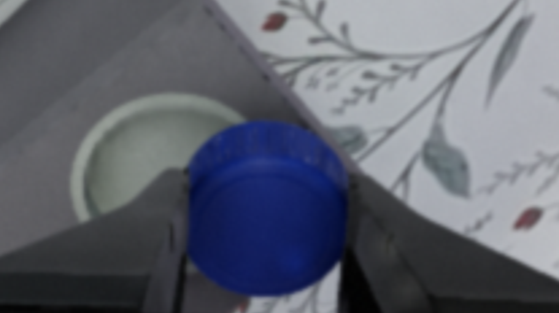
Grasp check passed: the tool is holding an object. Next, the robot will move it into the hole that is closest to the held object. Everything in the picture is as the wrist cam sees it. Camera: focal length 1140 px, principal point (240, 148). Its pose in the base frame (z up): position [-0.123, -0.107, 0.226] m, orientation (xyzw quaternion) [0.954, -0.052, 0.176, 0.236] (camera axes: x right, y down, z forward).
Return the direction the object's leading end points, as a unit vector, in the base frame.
[0.38, 0.03, -0.92]
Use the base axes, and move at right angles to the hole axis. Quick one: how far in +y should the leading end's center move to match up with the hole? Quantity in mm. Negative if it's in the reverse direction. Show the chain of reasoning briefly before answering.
Move right ≈ -16.7 mm, along [0.95, 0.05, 0.30]
Move away from the camera ≈ 3.5 mm, along [0.04, -1.00, 0.06]
y: -16.7 × 0.05 + 3.5 × -1.0 = -4.3 mm
Answer: -4.3
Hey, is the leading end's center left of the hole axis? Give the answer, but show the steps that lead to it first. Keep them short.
Leading end at (265, 193), hole at (173, 187)
Gap along the axis ≈ 12.5 mm
Pushed straight in, it lands at (260, 163)
Its miss has a component of 88.1 px right
Scale that way ≈ 5.27 px/mm
Offset = 88.1 / 5.27 = 16.7 mm
Answer: No
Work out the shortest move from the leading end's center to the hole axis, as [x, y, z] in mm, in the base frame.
[-15.8, -4.4, -4.8]
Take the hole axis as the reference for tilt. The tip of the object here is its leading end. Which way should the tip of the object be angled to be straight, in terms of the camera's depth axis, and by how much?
Away from the camera, 4°
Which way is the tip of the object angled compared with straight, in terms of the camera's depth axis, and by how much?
Toward the camera, 4°
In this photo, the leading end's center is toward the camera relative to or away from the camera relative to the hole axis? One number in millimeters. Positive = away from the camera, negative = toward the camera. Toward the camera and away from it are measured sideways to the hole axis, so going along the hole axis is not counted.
-3.5
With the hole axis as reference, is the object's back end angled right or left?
Left
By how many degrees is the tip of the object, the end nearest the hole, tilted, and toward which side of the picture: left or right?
5° to the right
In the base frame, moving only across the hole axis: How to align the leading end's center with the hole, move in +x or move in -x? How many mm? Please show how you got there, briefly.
Move right ≈ -16.7 mm, along [0.95, 0.05, 0.30]
Move away from the camera ≈ 3.5 mm, along [0.04, -1.00, 0.06]
x: -16.7 × 0.95 + 3.5 × 0.04 = -15.7 mm
Answer: 15.7 mm -x
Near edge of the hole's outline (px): (164, 104)
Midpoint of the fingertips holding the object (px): (263, 208)
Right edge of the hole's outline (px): (264, 179)
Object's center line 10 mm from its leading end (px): (265, 224)
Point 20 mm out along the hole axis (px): (174, 240)
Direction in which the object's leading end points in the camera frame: [0.02, -0.50, 0.87]
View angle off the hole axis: 27°
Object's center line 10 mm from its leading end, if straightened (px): (270, 220)
